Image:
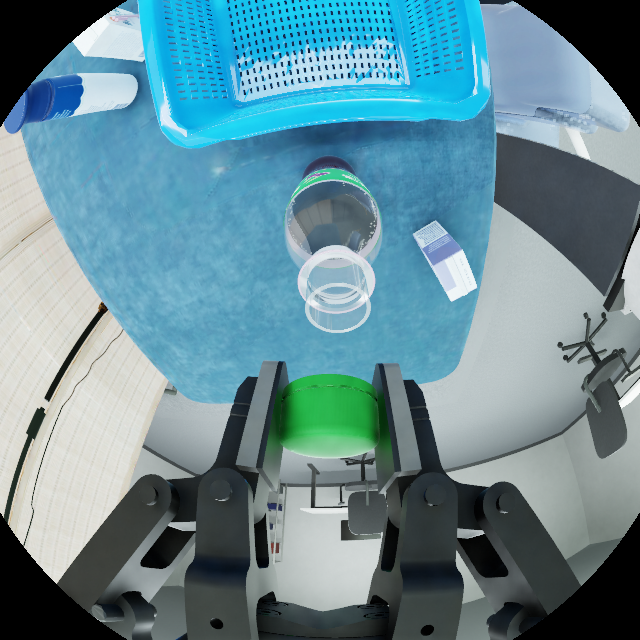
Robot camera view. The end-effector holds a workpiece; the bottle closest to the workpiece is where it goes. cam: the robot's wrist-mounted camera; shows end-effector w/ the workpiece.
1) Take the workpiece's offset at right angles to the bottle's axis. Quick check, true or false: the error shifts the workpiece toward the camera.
False
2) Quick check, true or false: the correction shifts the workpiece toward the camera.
True
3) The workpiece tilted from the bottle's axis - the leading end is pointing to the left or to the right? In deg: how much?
1° right
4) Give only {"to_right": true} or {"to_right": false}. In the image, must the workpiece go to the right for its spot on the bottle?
{"to_right": true}
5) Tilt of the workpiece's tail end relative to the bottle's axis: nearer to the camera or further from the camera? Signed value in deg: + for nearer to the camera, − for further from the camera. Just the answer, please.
-3
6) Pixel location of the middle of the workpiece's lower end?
(329, 398)
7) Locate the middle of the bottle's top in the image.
(338, 309)
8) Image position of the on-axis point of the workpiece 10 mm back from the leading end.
(329, 426)
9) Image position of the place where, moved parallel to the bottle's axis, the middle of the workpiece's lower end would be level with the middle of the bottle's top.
(329, 329)
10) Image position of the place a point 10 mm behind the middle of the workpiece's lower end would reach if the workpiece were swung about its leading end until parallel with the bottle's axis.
(329, 426)
